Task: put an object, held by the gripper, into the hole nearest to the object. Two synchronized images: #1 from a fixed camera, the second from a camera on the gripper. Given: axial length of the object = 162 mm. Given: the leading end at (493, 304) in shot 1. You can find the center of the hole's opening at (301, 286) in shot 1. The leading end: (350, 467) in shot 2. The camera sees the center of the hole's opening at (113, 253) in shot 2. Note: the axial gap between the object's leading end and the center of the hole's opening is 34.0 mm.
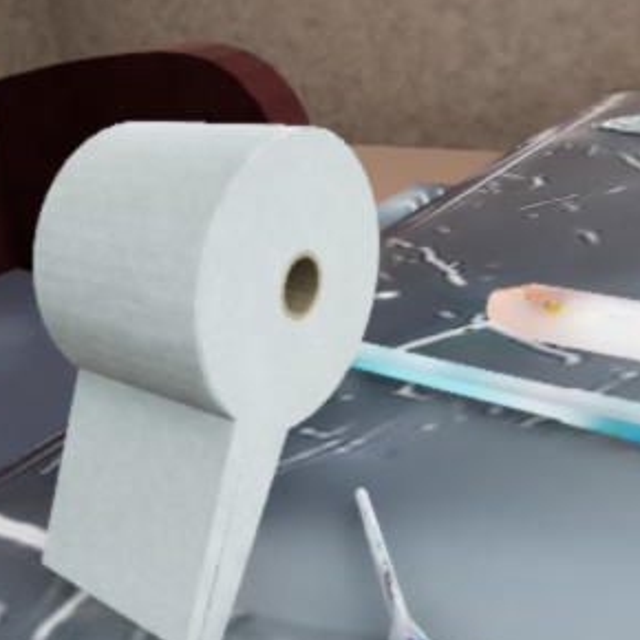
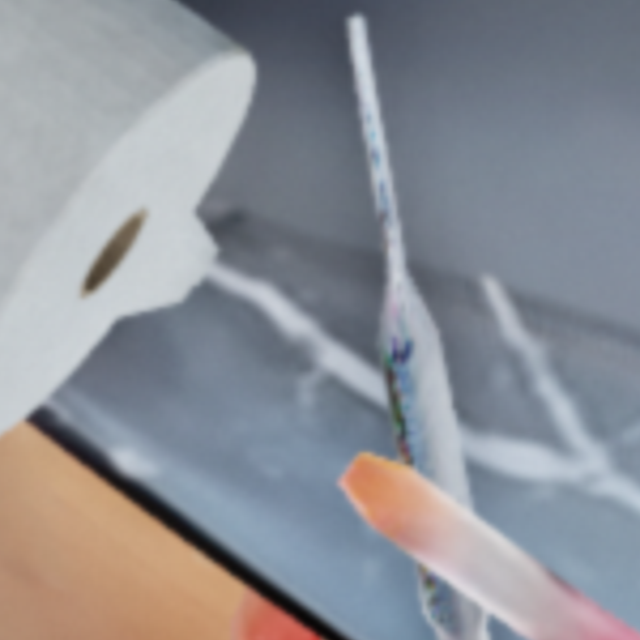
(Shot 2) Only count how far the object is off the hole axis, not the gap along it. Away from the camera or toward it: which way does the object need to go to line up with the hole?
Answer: away

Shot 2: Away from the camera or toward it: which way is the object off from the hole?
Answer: toward

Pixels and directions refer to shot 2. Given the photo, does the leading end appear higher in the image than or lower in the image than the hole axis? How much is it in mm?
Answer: 3 mm lower

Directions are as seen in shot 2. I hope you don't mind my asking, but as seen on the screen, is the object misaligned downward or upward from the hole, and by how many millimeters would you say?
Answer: Downward, 3 mm

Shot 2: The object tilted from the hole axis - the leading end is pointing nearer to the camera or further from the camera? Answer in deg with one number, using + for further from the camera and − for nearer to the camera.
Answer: 0
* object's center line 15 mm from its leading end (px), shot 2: (464, 551)
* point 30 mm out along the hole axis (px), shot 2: (338, 418)
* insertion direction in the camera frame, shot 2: [-0.81, -0.58, 0.02]
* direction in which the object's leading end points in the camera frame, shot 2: [-0.80, -0.60, 0.01]
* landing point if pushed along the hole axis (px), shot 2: (92, 277)
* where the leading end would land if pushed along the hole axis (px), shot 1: (294, 270)
